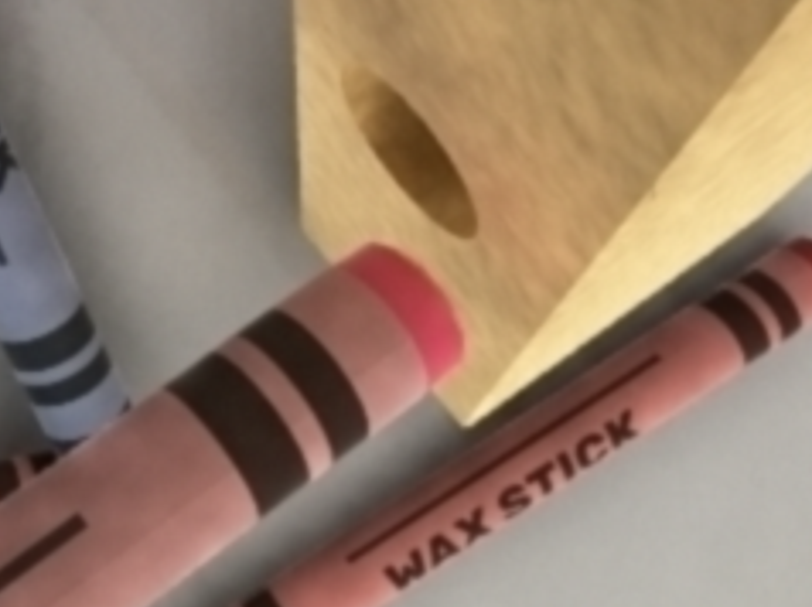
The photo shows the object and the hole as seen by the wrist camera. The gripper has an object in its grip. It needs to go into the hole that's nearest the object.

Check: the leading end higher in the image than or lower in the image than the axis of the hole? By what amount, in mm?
lower, 7 mm
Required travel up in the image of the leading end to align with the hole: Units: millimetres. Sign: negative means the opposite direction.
7
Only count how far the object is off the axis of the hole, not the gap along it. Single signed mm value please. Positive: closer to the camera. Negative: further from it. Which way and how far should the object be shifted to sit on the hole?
-7
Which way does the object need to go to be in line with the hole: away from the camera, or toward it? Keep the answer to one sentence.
It needs to go away from the camera.
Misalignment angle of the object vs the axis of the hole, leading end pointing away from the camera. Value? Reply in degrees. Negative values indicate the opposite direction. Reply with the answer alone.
10.8
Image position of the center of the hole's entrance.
[406, 152]
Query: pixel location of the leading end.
[415, 300]
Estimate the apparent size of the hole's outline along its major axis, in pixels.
217 px
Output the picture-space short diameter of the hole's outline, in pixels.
59 px
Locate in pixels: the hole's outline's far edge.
[387, 172]
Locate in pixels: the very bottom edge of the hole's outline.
[473, 239]
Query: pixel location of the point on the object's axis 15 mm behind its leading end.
[189, 468]
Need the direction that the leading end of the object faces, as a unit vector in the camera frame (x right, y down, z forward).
[0.81, -0.56, 0.18]
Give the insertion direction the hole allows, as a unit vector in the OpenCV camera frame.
[0.81, -0.59, -0.01]
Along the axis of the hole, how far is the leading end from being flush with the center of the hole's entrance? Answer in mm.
6 mm
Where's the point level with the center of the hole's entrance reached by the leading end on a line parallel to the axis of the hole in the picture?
[511, 231]
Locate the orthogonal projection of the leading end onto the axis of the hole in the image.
[320, 214]
